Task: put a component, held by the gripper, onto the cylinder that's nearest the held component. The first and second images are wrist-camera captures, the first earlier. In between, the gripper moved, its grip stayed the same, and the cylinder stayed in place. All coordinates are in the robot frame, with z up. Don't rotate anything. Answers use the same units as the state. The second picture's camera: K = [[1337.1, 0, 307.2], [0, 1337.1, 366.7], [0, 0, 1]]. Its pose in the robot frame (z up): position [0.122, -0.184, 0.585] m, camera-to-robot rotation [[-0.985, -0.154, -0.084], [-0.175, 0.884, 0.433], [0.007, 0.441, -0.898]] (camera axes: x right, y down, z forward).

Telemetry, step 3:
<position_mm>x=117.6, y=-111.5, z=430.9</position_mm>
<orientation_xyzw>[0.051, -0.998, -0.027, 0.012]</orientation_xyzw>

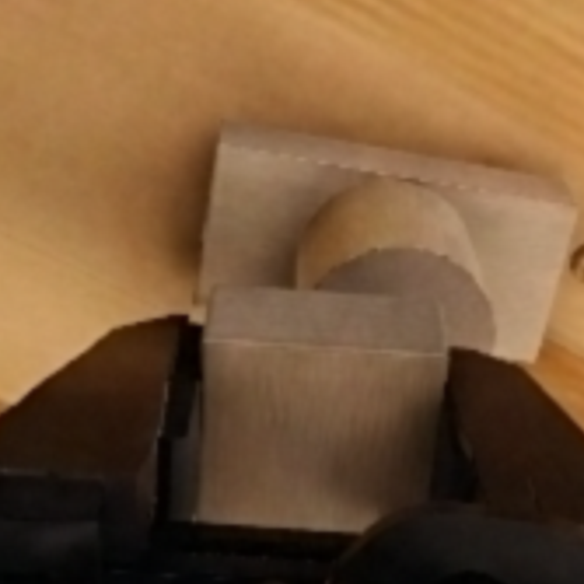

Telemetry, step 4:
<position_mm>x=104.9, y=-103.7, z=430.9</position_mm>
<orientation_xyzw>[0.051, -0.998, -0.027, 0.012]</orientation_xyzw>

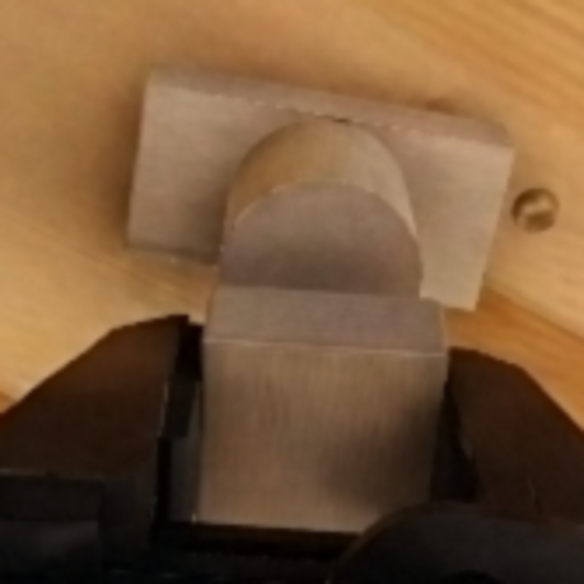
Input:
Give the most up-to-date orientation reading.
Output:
[0.051, -0.998, -0.027, 0.012]

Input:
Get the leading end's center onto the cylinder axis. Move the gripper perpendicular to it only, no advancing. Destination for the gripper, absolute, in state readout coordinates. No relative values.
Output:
x=105.9, y=-112.6, z=430.9

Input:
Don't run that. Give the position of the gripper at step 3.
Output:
x=117.6, y=-111.5, z=430.9
